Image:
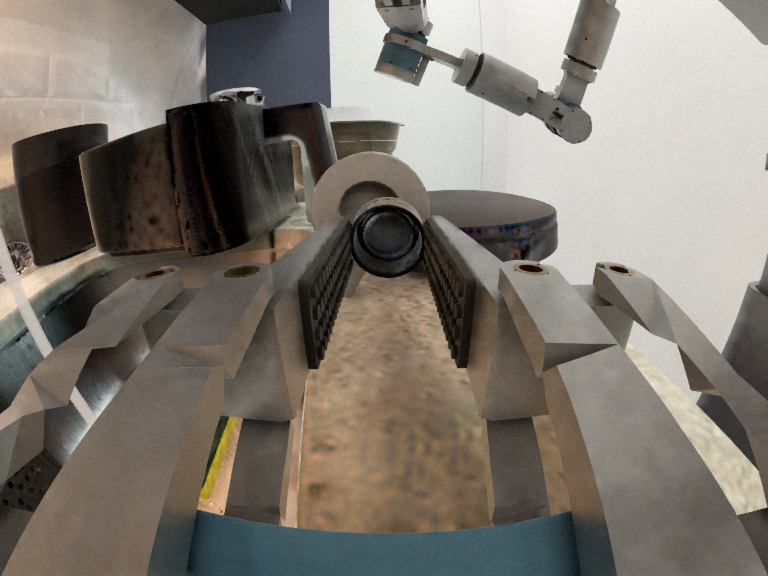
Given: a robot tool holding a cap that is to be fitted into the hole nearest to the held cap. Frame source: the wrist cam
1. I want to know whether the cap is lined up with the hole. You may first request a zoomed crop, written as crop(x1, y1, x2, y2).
crop(320, 140, 480, 300)
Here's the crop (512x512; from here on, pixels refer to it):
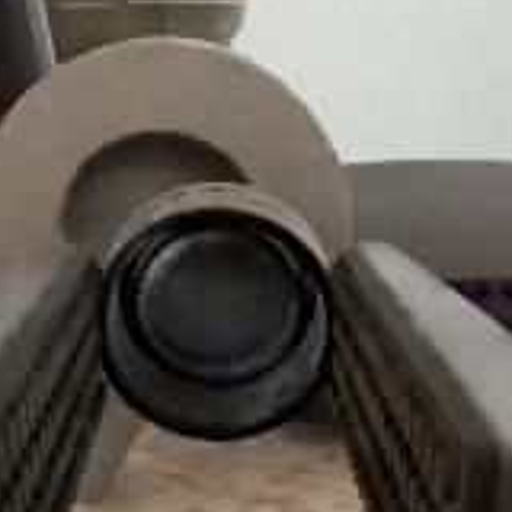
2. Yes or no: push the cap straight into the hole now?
No. Tilt the cap's tail end 4° up in the image, pivoting on its leading end. Shift the cap 8.5 mm left and 3.0 mm up in the image. Then guide it straight in.
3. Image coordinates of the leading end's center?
x=217, y=290
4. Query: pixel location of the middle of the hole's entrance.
x=159, y=232
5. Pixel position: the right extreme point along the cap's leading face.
x=331, y=291
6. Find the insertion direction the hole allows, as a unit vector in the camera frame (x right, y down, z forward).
[0.01, -0.42, 0.91]
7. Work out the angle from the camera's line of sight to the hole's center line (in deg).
12°
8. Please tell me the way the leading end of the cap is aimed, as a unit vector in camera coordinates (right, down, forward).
[0.01, -0.48, 0.88]
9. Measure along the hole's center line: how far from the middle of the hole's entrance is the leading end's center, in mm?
Can't tell exactly from nearly end-on: roughly 10 to 27 mm. A look from the side would help.
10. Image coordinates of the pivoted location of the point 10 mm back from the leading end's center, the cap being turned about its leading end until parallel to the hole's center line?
x=217, y=312
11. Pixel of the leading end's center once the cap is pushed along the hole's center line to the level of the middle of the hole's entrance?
x=216, y=252
